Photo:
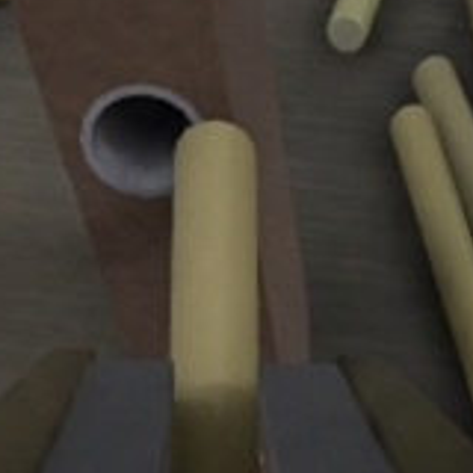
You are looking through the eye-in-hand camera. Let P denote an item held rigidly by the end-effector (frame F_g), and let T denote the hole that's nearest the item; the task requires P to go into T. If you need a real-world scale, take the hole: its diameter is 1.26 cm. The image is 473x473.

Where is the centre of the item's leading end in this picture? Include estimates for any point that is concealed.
(215, 152)
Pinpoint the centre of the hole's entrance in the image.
(145, 143)
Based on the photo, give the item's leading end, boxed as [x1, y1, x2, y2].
[175, 118, 255, 184]
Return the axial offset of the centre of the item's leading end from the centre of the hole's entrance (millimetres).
2.0 mm
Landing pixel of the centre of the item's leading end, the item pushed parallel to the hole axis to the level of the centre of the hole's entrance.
(215, 140)
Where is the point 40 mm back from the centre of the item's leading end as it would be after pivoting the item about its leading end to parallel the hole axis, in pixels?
(211, 417)
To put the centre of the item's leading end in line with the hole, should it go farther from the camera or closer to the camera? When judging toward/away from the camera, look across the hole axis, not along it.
farther
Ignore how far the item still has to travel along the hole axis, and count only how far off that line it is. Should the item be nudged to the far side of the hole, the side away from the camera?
Yes
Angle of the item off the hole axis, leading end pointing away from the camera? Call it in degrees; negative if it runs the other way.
-4
